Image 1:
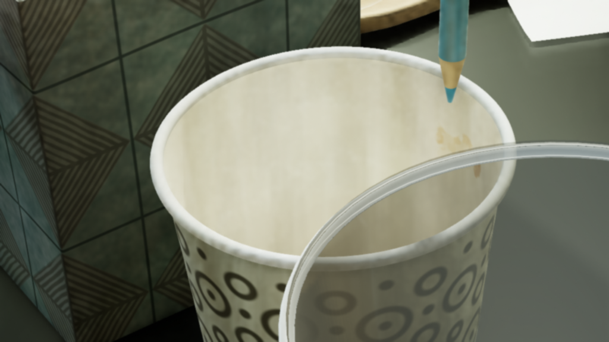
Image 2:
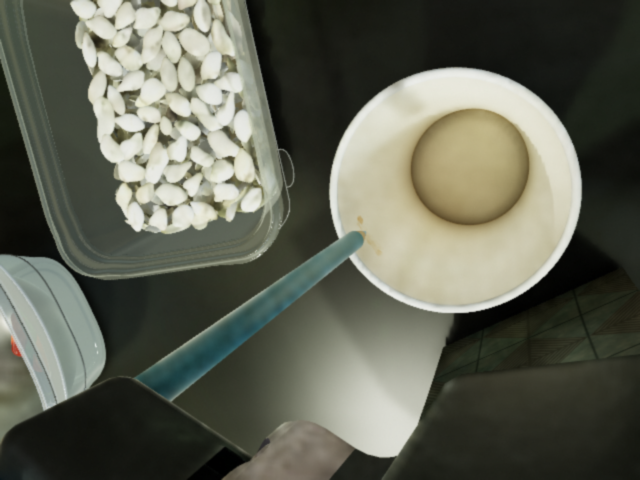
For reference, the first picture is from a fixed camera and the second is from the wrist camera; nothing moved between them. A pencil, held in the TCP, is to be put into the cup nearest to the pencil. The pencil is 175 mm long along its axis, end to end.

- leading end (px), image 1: x=449, y=102
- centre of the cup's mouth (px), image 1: x=332, y=145
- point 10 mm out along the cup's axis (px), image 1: x=331, y=112
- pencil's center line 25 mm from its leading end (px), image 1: x=453, y=17
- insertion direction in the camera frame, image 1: [0.04, 0.79, 0.61]
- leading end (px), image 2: x=365, y=232
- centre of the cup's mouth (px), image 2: x=446, y=196
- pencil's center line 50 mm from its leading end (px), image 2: x=320, y=265
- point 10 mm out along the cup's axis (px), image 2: x=443, y=200
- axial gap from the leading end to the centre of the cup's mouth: 0.1 cm
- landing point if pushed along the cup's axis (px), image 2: x=365, y=231
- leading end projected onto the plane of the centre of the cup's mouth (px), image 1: x=449, y=104
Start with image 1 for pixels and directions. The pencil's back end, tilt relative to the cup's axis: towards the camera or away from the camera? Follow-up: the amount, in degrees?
0°
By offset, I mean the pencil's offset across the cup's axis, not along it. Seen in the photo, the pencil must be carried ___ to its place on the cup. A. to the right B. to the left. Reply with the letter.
B
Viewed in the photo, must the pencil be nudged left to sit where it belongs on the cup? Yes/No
Yes
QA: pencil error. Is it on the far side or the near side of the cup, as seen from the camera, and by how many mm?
Far side, 17 mm
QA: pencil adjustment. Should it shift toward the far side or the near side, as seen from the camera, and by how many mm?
Near side, 17 mm
